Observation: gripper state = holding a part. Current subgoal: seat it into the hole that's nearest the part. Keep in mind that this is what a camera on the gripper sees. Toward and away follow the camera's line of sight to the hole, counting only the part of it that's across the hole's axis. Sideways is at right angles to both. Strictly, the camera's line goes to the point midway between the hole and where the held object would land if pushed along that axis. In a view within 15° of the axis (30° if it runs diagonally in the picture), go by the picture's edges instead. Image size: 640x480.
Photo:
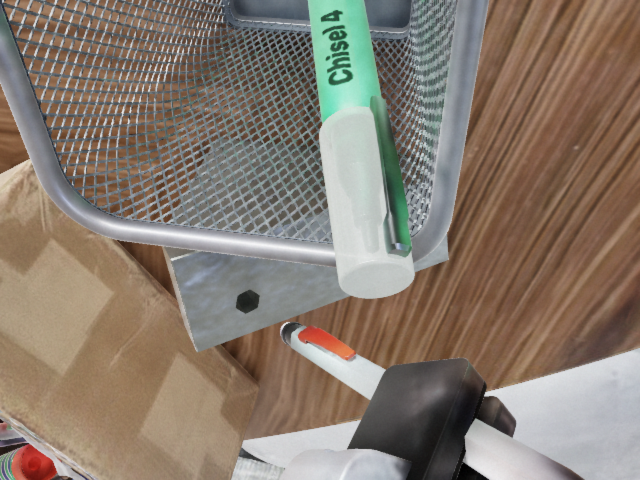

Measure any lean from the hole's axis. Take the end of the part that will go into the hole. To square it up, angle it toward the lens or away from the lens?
Toward the lens
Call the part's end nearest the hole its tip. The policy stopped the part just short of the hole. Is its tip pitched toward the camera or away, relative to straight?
Its tip is pitched away from the camera.
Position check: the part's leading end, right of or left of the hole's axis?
Right
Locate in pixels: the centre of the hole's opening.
[247, 301]
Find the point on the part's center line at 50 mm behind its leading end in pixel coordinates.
[359, 374]
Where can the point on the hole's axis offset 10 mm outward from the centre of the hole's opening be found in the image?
[256, 314]
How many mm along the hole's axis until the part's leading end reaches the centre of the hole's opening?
26.2 mm
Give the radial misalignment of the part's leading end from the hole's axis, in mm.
5.6 mm
